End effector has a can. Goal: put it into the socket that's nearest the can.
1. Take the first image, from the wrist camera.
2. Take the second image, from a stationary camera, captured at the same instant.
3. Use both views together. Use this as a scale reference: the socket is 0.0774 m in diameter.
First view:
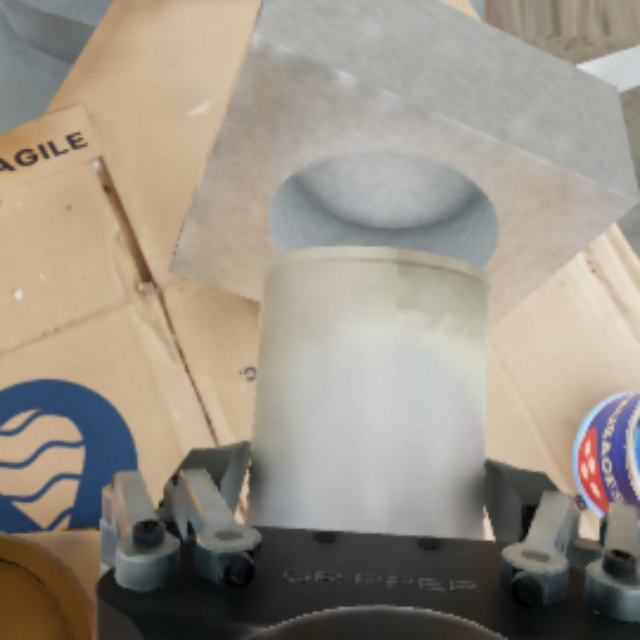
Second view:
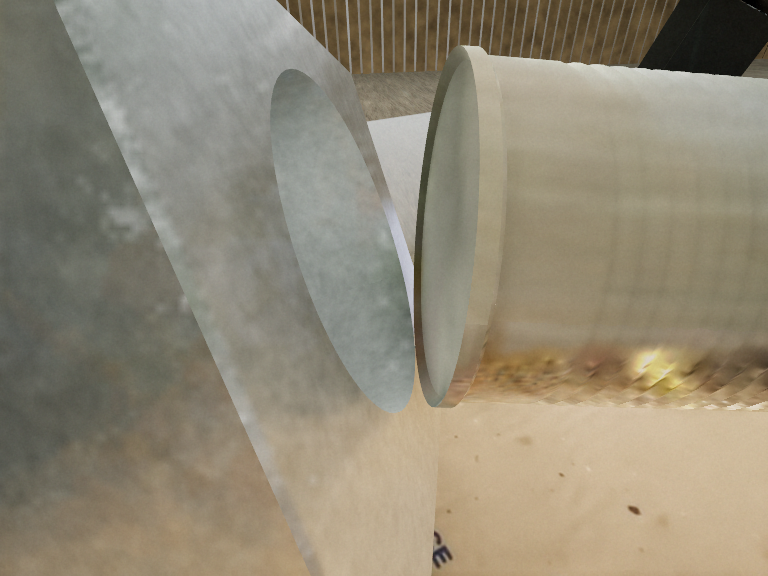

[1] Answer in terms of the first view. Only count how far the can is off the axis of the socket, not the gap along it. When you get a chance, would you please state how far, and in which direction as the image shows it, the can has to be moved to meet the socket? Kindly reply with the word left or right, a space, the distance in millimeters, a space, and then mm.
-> right 0.9 mm
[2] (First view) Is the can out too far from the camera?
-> Yes
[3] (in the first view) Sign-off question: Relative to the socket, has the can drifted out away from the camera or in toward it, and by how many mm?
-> Out away from the camera, 3.1 mm
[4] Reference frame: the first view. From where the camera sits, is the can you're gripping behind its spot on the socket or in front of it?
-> Behind
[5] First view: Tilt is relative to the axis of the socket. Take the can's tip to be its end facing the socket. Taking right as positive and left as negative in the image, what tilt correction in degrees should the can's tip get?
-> 2°
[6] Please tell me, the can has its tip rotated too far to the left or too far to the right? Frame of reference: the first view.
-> Too far to the left.
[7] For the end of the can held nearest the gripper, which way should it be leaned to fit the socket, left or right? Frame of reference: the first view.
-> left
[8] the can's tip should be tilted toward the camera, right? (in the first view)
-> no
